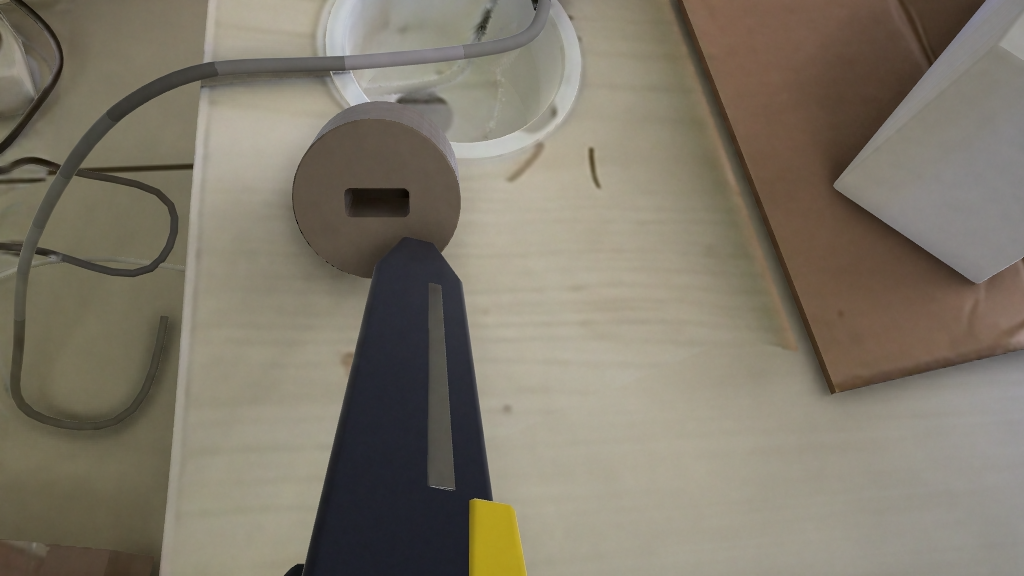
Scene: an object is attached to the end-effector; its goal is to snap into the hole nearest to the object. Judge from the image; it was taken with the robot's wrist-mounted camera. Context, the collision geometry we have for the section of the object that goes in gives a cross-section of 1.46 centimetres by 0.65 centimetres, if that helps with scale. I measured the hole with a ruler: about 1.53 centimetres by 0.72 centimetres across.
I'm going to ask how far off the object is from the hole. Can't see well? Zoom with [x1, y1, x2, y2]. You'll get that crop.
[270, 50, 550, 330]
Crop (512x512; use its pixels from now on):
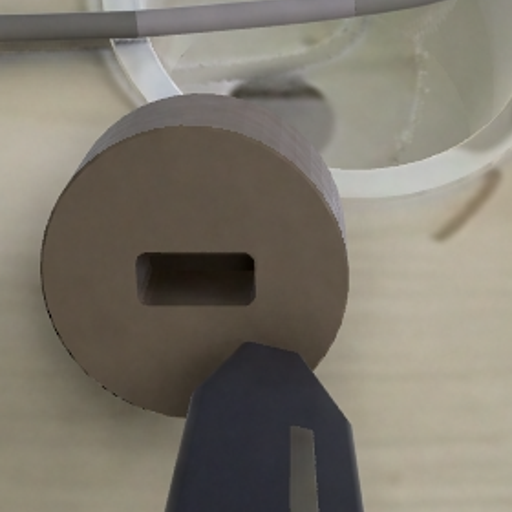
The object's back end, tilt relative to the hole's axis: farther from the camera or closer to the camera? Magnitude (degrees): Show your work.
If it were straight, the object would be seen about 20° from end-on
It's seen about 21° from end-on
Its back end leans 21 - 20 = 1° farther from the camera, so its leading end points closer to the camera
Answer: 1 degree farther
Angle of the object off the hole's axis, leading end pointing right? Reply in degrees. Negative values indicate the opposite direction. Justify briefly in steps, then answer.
Leading end at (270, 355)
30 mm back along its center line: (266, 450)
If it were straight, that would be at (264, 445)
The difference has a component of 2.3 px right
At about 9.02 px/mm, that's 2.3 / 9.02 = 0.3 mm
Its back end leans asin(0.3 / 30) = 1° that way, so its leading end points left
Answer: -1
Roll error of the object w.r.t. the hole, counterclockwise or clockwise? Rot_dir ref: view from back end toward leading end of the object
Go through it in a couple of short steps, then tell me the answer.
Across its leading end, its midline runs from (238, 347) to (303, 363)
Matched to the hole, that would run from (237, 355) to (304, 355)
So it's rolled about 15° clockwise
Answer: Clockwise
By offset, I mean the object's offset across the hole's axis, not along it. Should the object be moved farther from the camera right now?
No
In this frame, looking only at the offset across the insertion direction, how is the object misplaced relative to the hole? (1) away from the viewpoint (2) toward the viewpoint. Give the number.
1
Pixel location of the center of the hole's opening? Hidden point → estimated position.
(195, 279)
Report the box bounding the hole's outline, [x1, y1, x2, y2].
[134, 252, 255, 306]
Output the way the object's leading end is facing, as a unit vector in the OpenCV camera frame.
[-0.09, -0.40, 0.91]
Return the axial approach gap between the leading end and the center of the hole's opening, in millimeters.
4.6
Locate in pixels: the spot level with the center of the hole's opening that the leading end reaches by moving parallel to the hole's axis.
(271, 343)
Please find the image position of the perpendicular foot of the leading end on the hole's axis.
(193, 290)
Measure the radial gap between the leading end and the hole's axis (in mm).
13.1
